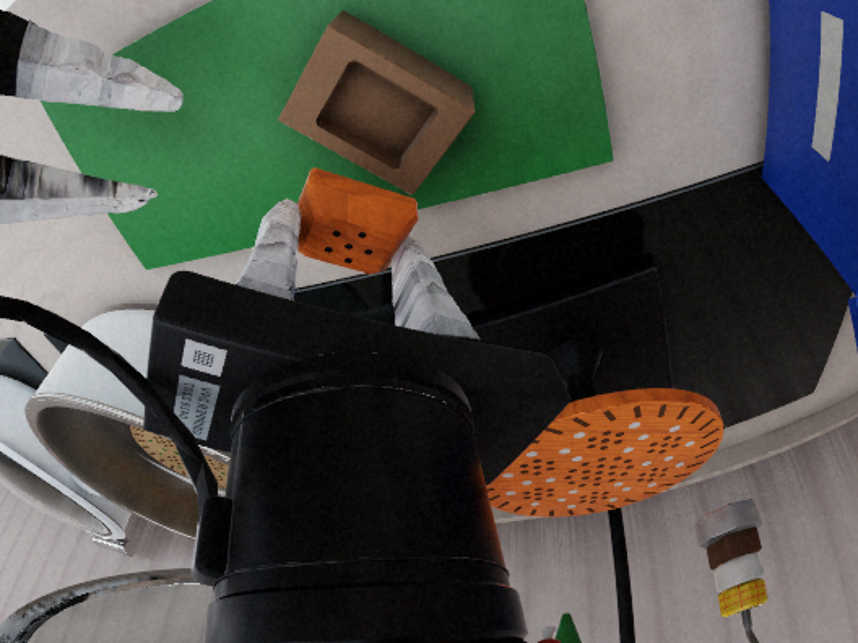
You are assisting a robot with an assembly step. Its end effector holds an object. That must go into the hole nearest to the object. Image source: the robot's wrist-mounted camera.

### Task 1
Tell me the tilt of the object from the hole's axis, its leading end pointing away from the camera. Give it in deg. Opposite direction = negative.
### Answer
-5.5

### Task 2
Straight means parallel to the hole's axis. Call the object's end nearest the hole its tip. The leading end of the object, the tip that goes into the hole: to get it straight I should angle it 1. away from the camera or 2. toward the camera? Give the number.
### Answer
1

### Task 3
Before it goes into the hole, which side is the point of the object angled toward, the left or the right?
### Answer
It's angled toward the left.

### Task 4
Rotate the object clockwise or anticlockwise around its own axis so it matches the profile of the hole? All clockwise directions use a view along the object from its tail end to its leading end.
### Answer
clockwise

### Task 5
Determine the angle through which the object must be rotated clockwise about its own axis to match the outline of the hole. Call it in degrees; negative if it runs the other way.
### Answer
7.3

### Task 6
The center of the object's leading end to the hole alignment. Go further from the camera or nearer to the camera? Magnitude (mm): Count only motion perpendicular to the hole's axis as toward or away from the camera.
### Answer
26 mm nearer

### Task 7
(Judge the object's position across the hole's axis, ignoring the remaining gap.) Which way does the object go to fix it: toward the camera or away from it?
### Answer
Toward the camera, 26 mm.

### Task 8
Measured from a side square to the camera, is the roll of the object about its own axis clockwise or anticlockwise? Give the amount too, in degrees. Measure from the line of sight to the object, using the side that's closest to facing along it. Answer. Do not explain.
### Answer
17.1 degrees clockwise
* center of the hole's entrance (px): (375, 117)
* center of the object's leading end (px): (351, 212)
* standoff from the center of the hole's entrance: 37 mm
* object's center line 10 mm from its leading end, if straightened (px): (346, 227)
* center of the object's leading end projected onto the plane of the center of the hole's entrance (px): (364, 167)
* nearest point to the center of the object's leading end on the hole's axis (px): (362, 156)
